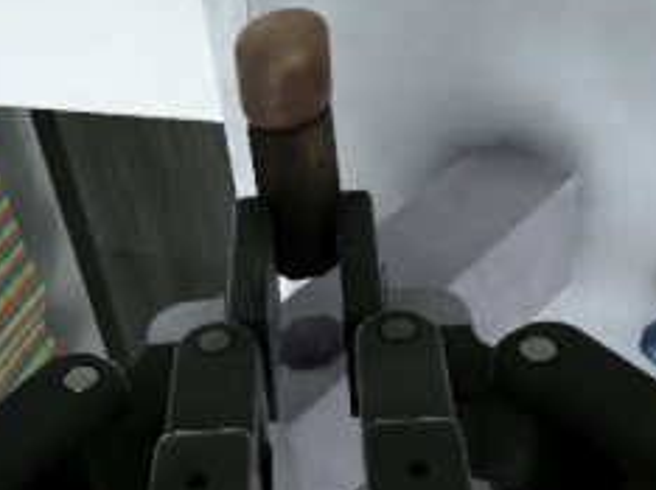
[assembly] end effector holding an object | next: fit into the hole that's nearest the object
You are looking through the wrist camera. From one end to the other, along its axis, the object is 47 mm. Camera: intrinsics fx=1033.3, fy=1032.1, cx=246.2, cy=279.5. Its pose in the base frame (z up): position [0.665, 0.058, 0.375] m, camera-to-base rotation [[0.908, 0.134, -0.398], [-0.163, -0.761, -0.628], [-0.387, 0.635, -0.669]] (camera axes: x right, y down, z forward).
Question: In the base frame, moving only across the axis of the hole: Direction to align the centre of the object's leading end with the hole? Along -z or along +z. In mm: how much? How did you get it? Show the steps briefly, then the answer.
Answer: Move right ≈ -2.2 mm, along [0.89, 0.00, -0.45]
Move farther from the camera ≈ 1.8 mm, along [-0.45, 0.00, -0.89]
z: -2.2 × -0.45 + 1.8 × -0.89 = -0.6 mm
Answer: -z, 0.6 mm
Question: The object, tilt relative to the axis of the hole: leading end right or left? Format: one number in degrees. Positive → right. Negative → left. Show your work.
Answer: Leading end at [308, 260]
30 mm back along its center line: [287, 120]
If it were straight, that would be at [285, 121]
The difference has a component of 1.6 px right
At about 6.02 px/mm, that's 1.6 / 6.02 = 0.3 mm
Its rear end leans asin(0.3 / 30) = 1° that way, so its leading end points left
Answer: -1
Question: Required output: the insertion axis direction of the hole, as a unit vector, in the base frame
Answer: [0.00, -1.00, 0.00]
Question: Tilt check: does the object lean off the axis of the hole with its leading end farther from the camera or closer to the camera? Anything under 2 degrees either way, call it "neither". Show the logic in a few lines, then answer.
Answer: Leading end at [308, 260]
30 mm back along its center line: [287, 120]
If it were straight, that would be at [285, 121]
The difference has a component of 0.3 px farther from the camera
At about 3.1 px/mm, that's 0.3 / 3.1 = 0.1 mm
Its rear end leans asin(0.1 / 30) = 0° that way
Answer: neither
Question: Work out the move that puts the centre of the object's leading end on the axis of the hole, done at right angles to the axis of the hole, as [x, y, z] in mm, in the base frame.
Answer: [-2.8, 0.0, -0.6]
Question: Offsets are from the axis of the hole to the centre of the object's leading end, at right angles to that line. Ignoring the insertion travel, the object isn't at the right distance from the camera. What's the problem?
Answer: It's too close to the camera.
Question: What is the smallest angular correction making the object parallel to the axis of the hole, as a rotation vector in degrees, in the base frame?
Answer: [0, 0, 0]
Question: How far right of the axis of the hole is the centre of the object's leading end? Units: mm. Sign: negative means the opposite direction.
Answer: 2.2
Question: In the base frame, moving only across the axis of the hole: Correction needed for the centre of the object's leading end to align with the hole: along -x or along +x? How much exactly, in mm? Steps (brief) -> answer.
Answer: Move right ≈ -2.2 mm, along [0.89, 0.00, -0.45]
Move farther from the camera ≈ 1.8 mm, along [-0.45, 0.00, -0.89]
x: -2.2 × 0.89 + 1.8 × -0.45 = -2.8 mm
Answer: -x, 2.8 mm
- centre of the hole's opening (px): [310, 342]
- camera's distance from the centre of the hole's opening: 20.7 cm
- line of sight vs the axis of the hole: 47 degrees
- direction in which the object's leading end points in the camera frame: [0.15, 0.76, 0.63]
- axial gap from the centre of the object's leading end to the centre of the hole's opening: 22.0 mm
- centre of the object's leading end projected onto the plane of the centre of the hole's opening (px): [322, 346]
